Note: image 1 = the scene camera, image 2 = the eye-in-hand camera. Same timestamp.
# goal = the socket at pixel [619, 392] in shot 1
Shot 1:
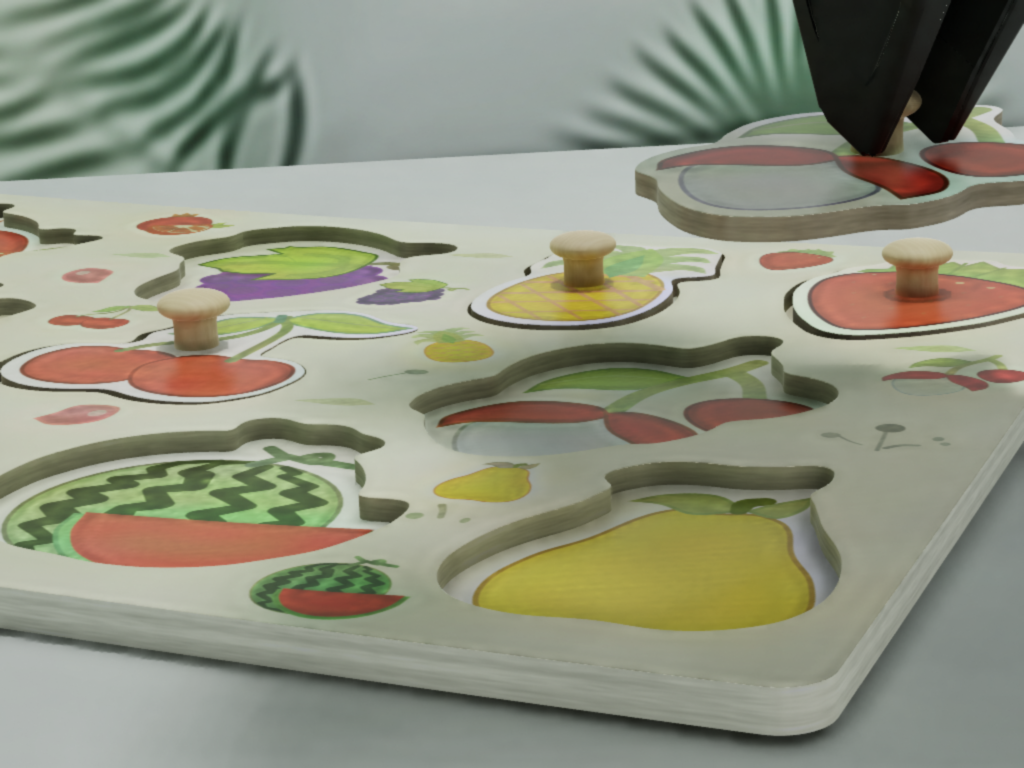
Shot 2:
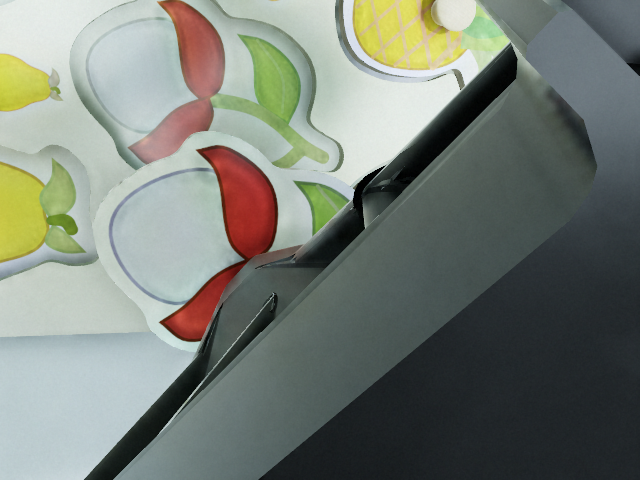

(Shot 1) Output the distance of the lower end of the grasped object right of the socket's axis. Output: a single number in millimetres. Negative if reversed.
37
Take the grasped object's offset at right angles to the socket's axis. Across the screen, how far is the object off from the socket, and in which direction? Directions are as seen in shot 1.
37 mm to the right
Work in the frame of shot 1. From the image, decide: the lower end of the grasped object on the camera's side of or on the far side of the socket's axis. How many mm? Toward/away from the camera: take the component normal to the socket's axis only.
camera's side, 7 mm
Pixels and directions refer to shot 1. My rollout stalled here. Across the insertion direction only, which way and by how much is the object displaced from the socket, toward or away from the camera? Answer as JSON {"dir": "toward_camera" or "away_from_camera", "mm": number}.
{"dir": "toward_camera", "mm": 7}
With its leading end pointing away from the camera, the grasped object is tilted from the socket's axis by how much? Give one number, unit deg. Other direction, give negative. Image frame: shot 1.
5
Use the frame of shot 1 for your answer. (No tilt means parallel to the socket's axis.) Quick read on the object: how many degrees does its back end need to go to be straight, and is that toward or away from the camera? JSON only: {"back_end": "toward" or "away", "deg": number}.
{"back_end": "away", "deg": 5}
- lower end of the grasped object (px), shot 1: (853, 178)
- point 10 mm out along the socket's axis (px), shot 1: (617, 333)
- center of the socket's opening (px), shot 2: (216, 103)
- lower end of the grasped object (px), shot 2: (260, 263)
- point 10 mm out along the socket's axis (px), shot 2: (224, 103)
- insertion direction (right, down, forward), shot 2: [-0.37, -0.17, 0.92]
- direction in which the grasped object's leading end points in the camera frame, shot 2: [-0.29, -0.19, 0.94]
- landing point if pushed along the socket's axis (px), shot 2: (224, 238)
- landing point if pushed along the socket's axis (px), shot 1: (850, 405)
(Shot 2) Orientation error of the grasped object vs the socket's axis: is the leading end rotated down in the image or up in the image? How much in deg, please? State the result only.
up, 1°
